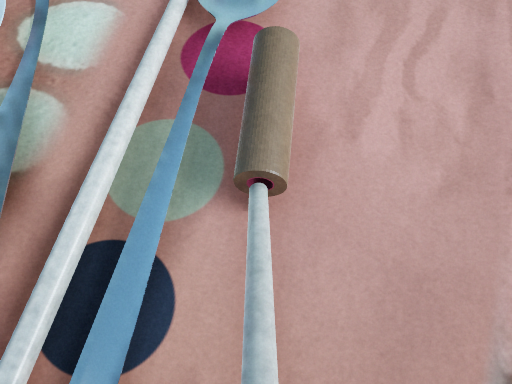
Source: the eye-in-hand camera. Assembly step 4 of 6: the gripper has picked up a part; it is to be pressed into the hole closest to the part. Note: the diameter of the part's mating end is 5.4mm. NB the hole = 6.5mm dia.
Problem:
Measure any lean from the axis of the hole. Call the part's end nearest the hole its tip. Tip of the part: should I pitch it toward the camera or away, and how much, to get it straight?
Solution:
Toward, 29°
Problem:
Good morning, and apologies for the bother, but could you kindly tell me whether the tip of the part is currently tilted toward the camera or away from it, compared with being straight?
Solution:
Away
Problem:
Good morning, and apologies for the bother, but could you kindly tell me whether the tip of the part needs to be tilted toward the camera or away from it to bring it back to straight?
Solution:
Toward
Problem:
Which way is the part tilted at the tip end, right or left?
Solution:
Left
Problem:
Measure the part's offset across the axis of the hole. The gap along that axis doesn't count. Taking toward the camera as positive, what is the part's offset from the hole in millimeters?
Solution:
2 mm
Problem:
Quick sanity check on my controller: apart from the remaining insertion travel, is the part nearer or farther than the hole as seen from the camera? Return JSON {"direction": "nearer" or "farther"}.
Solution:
{"direction": "nearer"}
